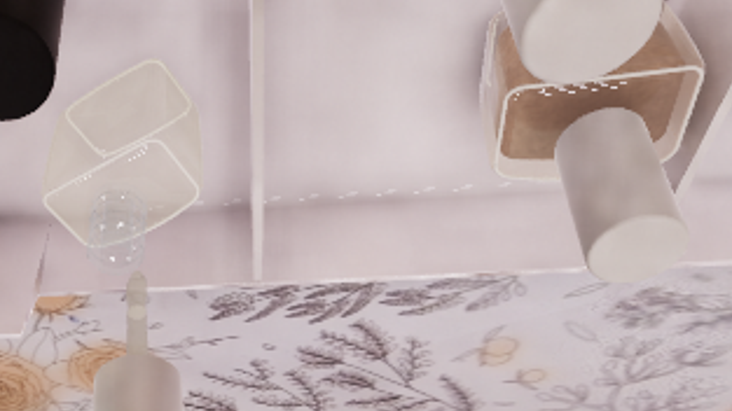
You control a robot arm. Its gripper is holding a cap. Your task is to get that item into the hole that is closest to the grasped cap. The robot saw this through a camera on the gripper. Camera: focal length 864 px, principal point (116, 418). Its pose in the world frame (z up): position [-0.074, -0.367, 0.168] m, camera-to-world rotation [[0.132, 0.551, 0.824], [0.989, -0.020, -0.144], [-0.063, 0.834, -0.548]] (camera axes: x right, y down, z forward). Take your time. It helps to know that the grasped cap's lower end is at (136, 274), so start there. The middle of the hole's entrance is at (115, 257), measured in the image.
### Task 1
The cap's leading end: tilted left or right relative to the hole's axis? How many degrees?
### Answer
Left, 3.2°
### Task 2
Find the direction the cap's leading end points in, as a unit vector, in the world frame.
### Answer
[0.06, -0.07, -1.00]
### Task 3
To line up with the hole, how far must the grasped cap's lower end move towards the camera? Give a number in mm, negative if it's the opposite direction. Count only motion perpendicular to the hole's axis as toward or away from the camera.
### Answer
-0.5
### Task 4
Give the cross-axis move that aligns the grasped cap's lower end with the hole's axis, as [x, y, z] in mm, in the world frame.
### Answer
[-0.2, -4.4, 0.0]
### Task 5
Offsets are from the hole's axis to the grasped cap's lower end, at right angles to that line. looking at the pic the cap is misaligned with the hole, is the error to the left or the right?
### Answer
to the right
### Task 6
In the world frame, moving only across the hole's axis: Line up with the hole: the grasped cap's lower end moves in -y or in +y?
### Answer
-y
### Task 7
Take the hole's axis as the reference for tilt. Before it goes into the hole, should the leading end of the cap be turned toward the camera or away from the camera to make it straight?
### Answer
toward
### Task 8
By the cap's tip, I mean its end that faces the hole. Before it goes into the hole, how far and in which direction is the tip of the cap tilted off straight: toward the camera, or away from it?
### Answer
3.9° away from the camera
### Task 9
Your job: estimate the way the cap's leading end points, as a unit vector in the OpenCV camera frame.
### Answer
[0.00, -0.80, 0.60]
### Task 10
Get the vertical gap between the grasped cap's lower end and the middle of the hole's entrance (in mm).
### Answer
4.6 mm
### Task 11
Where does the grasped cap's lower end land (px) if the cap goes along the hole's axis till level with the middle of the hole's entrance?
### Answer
(137, 257)
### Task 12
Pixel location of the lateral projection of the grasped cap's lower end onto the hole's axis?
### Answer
(113, 274)
